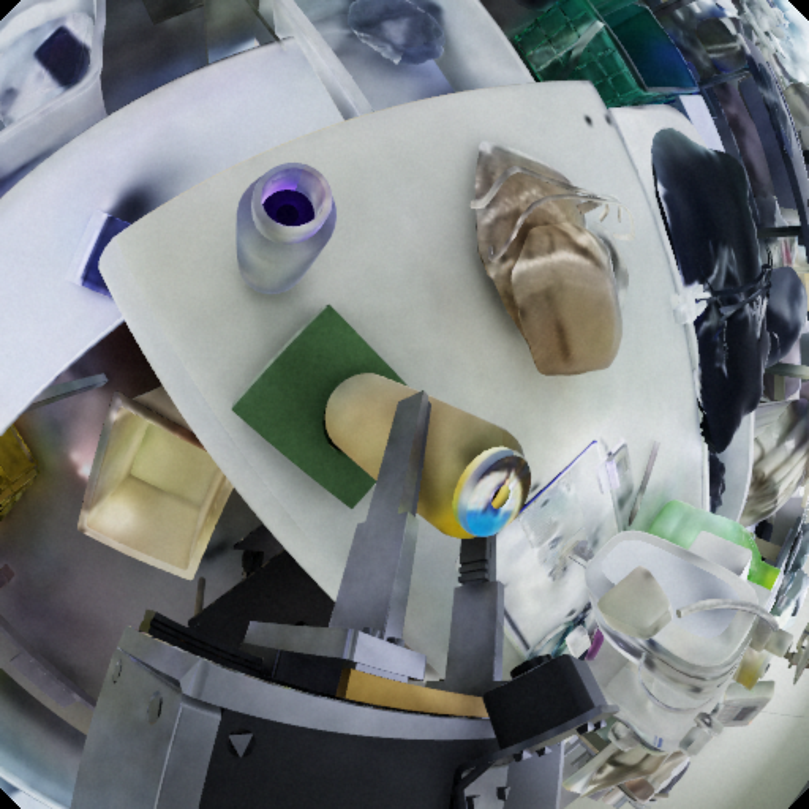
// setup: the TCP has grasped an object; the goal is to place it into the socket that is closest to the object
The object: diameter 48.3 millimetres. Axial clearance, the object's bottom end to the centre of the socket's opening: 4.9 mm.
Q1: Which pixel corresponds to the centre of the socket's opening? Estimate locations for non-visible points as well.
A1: [363, 421]
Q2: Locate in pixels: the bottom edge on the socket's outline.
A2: [364, 460]
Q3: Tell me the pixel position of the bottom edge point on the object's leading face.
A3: [361, 450]
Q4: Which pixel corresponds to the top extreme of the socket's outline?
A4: [362, 380]
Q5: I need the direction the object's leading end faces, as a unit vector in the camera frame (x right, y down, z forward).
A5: [-0.51, -0.24, 0.83]
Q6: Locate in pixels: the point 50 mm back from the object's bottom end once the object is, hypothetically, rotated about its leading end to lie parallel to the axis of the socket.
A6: [391, 432]
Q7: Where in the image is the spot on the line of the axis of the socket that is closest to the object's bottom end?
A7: [365, 423]
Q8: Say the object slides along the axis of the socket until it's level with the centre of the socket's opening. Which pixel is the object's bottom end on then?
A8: [359, 411]
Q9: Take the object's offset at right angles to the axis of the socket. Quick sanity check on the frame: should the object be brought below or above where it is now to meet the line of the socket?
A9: Below
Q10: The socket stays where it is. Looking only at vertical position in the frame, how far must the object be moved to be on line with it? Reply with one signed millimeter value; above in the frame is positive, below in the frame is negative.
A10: -6 mm
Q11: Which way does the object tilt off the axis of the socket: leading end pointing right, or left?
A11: Left
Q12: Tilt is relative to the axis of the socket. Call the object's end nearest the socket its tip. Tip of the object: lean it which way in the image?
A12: Right
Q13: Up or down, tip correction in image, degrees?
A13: Down 5°
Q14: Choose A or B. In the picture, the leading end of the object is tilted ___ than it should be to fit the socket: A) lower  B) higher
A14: B
